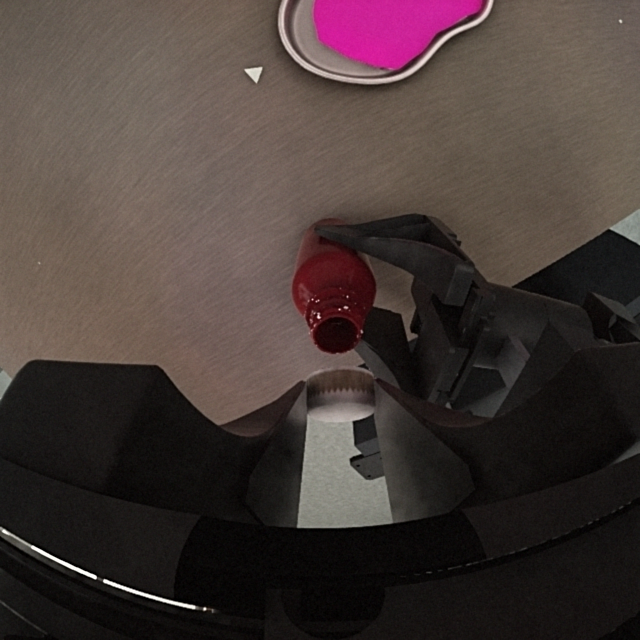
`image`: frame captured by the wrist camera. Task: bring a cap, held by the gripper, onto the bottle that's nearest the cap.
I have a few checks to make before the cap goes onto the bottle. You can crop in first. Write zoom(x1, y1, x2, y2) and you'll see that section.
zoom(260, 260, 430, 430)
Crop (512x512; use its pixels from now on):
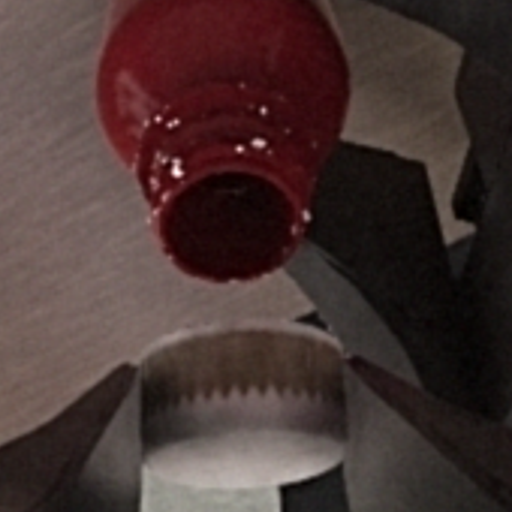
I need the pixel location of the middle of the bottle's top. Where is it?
(231, 227)
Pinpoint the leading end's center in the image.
(240, 362)
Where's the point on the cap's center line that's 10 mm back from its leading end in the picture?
(244, 427)
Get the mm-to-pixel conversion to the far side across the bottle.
5.0
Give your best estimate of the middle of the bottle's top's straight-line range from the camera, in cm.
15.9 cm
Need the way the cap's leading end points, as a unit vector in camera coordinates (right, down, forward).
[-0.03, -0.83, 0.56]
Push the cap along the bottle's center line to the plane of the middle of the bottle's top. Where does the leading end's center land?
(234, 252)
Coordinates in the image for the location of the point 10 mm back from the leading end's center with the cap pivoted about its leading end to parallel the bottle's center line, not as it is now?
(242, 411)
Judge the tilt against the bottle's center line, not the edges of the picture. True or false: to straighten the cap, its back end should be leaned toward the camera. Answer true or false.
true
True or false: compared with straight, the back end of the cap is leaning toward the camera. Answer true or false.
false
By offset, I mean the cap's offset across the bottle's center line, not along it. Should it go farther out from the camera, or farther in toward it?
Farther in toward the camera, 5.2 mm.
